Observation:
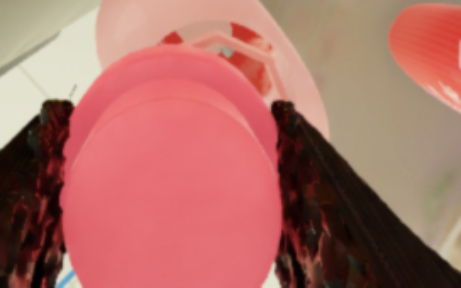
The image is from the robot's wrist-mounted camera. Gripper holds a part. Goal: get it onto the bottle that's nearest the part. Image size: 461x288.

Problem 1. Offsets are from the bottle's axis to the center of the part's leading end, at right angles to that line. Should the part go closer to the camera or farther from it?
Closer
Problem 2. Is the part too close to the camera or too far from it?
Too far
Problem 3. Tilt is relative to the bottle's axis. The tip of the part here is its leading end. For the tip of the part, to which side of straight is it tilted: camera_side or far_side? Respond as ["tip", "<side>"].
["tip", "far_side"]
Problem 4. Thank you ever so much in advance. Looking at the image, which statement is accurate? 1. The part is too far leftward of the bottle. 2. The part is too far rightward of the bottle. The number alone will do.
1
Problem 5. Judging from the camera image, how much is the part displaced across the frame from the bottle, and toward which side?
9.0 mm toward the left
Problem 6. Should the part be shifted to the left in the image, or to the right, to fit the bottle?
It should be shifted to the right.
